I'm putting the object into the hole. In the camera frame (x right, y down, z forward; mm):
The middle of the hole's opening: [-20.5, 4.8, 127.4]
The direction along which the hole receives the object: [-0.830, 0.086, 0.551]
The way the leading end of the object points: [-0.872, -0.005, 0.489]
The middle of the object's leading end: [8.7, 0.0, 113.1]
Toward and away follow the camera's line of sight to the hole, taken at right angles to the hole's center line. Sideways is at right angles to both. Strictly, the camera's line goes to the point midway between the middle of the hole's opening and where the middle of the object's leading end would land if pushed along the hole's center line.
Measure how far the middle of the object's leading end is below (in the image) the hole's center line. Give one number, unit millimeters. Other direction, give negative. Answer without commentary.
-1.9

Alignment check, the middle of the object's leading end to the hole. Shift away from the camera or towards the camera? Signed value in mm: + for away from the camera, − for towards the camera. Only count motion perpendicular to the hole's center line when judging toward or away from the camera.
-4.3

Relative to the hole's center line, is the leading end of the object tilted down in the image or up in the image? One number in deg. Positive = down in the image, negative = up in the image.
-5

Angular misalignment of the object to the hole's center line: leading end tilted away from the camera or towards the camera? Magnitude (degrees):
towards, 4 degrees
